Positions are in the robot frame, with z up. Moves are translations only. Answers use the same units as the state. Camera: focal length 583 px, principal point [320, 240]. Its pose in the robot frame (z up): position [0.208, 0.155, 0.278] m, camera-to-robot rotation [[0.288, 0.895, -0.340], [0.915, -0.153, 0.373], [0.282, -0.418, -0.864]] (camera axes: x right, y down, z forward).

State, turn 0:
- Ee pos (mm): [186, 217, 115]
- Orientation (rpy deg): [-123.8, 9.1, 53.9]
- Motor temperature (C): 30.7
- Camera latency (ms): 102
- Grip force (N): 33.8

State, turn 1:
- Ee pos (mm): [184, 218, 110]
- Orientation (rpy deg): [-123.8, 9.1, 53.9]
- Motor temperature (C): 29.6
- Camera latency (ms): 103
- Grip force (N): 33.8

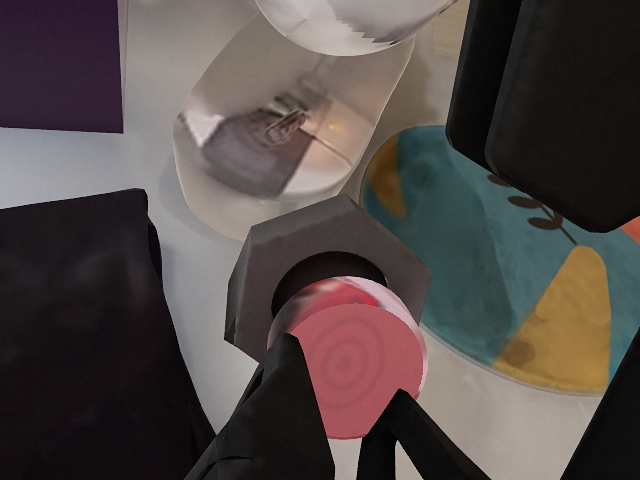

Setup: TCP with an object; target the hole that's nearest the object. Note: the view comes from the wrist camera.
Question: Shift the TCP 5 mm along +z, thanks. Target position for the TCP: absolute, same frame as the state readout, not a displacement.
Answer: [184, 218, 115]
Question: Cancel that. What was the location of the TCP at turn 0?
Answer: [186, 217, 115]
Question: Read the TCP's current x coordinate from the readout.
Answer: 184 mm
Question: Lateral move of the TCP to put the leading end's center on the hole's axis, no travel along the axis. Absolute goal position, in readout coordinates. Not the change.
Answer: [189, 220, 107]
